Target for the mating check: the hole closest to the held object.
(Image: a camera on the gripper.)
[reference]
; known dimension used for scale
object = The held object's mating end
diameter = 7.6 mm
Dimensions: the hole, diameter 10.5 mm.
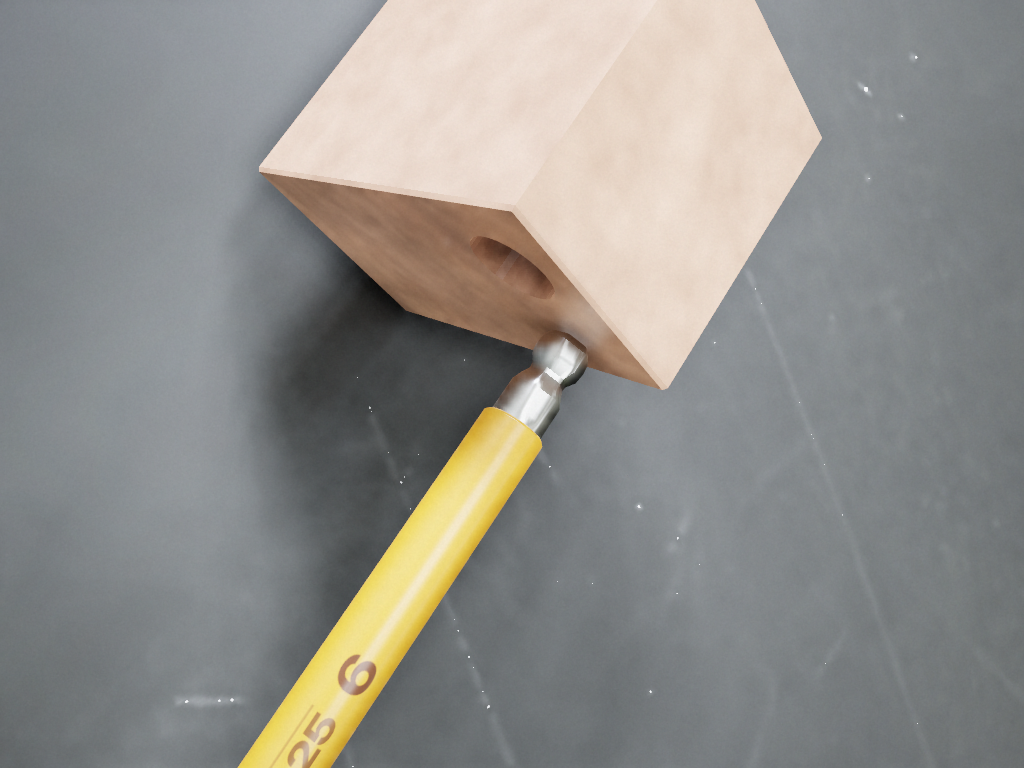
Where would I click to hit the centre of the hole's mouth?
(512, 268)

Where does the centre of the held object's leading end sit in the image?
(571, 342)

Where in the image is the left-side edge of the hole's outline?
(470, 240)

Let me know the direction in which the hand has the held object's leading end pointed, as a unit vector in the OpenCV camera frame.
[0.55, -0.80, 0.25]

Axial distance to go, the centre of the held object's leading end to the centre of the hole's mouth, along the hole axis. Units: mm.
1 mm

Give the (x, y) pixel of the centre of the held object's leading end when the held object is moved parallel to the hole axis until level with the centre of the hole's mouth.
(574, 337)

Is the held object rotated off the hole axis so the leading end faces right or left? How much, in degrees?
Right, 1°

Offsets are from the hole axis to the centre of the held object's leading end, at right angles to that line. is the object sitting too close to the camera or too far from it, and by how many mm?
too far from the camera, 8 mm

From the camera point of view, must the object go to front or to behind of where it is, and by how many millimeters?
To front, 8 mm

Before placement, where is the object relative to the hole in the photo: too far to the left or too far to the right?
It's too far to the right.

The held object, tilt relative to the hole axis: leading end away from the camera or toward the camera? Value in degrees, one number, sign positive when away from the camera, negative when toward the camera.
+2
